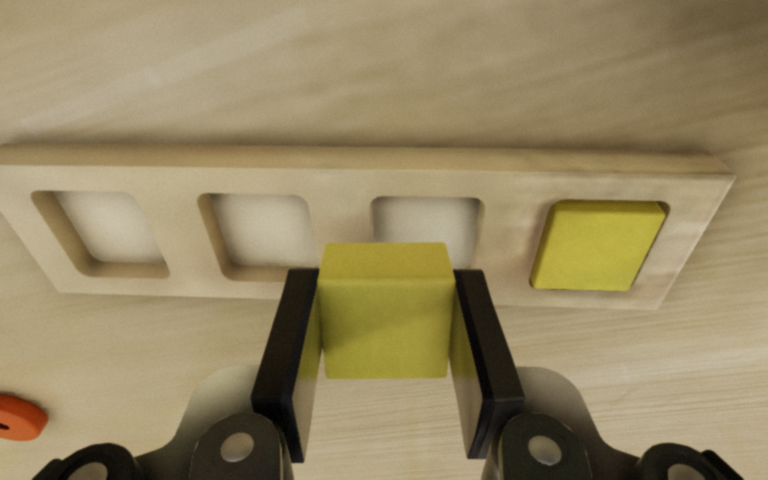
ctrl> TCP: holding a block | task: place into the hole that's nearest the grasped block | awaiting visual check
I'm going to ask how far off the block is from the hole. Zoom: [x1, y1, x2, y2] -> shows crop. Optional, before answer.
[210, 170, 510, 470]
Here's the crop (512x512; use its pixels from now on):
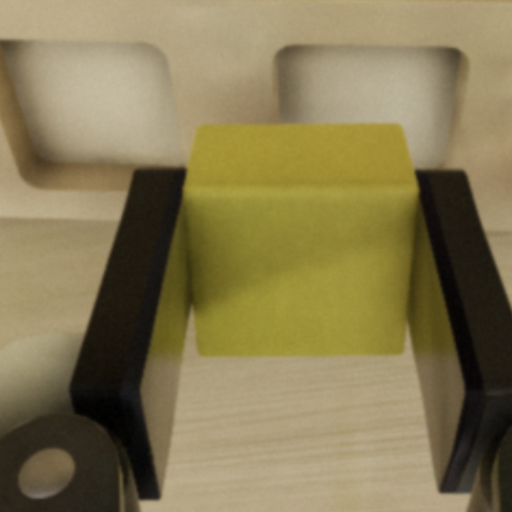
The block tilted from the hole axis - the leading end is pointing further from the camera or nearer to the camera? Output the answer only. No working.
further
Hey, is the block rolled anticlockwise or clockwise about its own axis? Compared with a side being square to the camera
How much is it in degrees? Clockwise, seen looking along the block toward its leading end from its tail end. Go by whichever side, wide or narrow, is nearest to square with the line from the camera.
clockwise, 1°
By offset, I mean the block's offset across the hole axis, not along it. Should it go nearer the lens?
No
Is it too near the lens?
Yes
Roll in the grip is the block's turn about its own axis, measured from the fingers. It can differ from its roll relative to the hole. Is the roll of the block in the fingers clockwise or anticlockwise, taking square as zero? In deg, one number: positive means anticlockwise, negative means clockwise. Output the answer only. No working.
1
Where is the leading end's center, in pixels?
[299, 204]
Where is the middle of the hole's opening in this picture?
[366, 129]
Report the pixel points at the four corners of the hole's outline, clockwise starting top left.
[270, 44], [472, 47], [447, 201], [277, 196]
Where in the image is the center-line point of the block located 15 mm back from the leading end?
[300, 268]
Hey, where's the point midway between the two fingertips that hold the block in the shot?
[299, 205]
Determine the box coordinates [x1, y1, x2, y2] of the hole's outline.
[270, 44, 472, 201]
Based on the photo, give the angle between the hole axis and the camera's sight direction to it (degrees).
40°
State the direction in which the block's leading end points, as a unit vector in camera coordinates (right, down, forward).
[-0.01, -0.49, 0.87]
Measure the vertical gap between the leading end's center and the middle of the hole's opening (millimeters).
22.1 mm
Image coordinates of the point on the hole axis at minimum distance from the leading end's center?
[368, 218]
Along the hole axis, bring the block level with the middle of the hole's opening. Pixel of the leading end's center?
[305, 116]
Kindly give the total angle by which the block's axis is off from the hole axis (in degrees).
11°
